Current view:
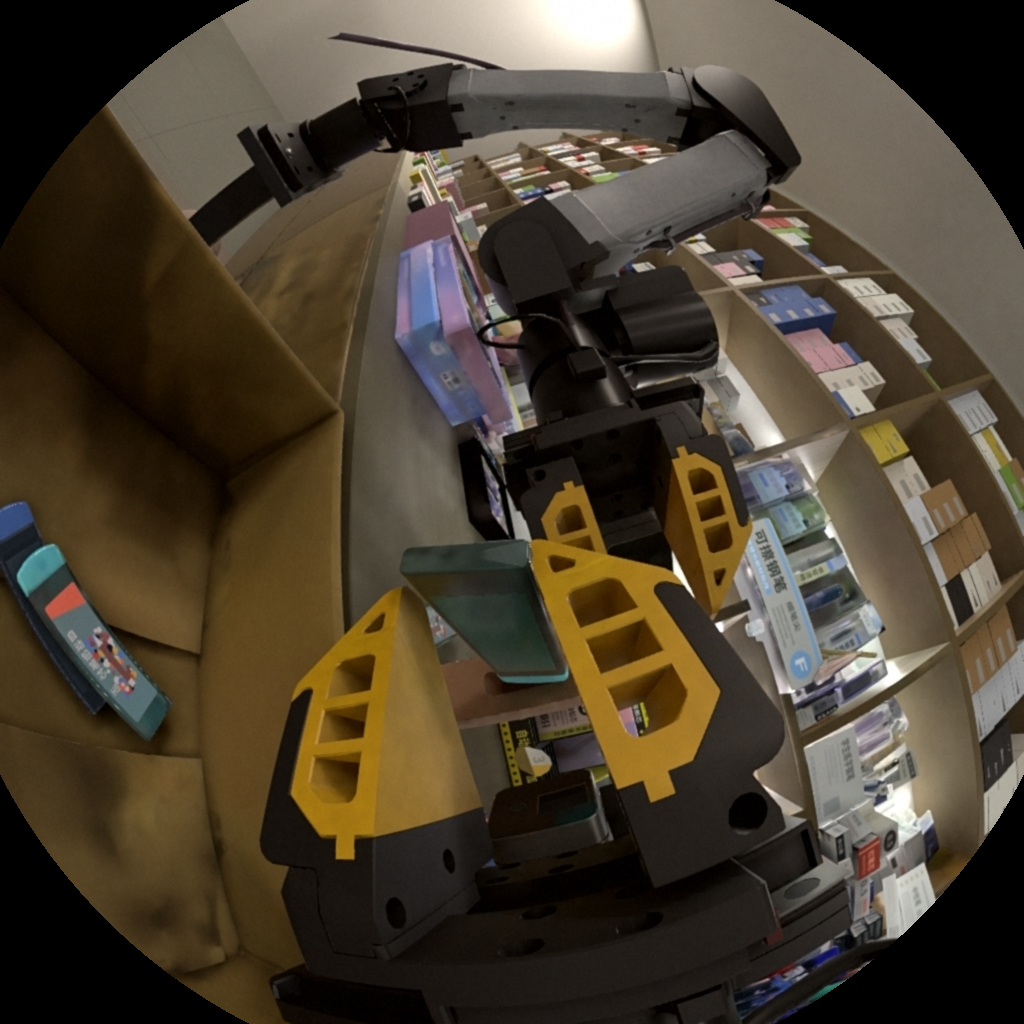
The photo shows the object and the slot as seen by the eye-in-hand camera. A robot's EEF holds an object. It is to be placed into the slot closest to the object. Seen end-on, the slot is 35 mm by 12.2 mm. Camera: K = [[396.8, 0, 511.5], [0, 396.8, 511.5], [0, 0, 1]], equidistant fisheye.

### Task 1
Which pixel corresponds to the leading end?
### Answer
(536, 675)
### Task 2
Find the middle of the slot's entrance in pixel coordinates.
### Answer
(518, 678)
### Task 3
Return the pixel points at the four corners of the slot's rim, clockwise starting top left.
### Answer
(482, 673), (550, 657), (556, 681), (486, 697)
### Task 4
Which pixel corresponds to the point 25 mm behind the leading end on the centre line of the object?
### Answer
(527, 661)
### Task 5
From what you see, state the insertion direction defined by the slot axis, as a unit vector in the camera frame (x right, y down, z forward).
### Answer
[0.29, 0.52, 0.80]
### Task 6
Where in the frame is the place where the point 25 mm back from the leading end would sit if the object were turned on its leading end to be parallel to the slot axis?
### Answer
(521, 665)
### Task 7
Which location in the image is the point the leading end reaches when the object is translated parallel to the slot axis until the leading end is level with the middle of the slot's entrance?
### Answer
(537, 675)
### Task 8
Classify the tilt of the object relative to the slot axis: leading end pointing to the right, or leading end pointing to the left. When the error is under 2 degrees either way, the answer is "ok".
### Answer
left
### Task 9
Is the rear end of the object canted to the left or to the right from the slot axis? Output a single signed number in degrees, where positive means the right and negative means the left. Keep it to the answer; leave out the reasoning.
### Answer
+5.6
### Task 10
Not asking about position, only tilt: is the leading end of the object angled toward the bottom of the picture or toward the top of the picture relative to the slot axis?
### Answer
down
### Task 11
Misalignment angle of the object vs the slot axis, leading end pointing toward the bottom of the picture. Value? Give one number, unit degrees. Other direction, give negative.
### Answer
+3.6
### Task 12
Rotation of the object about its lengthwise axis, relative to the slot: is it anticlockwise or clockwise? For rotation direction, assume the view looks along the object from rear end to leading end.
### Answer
clockwise
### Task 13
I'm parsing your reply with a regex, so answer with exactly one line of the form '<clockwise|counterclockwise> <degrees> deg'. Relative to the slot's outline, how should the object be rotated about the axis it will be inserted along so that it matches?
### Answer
counterclockwise 11.1 deg
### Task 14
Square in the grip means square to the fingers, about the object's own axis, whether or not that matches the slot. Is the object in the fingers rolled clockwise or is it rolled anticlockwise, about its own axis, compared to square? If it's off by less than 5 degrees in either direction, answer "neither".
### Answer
clockwise
